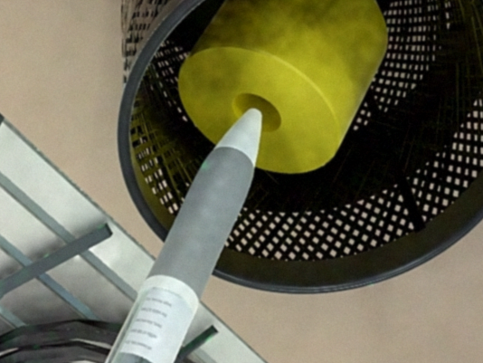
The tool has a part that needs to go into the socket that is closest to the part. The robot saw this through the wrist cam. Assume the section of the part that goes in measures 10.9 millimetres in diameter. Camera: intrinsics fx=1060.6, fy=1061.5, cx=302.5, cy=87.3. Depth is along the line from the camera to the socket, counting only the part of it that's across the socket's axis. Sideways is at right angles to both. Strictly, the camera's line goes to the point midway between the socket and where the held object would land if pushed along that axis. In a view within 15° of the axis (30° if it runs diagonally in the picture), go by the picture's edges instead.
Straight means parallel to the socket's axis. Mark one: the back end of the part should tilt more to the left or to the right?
left
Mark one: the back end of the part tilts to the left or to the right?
right
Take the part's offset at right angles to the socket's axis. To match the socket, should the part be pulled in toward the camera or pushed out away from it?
Pushed out
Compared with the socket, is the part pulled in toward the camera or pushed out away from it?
Pulled in
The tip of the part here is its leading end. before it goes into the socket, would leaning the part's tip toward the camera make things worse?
no
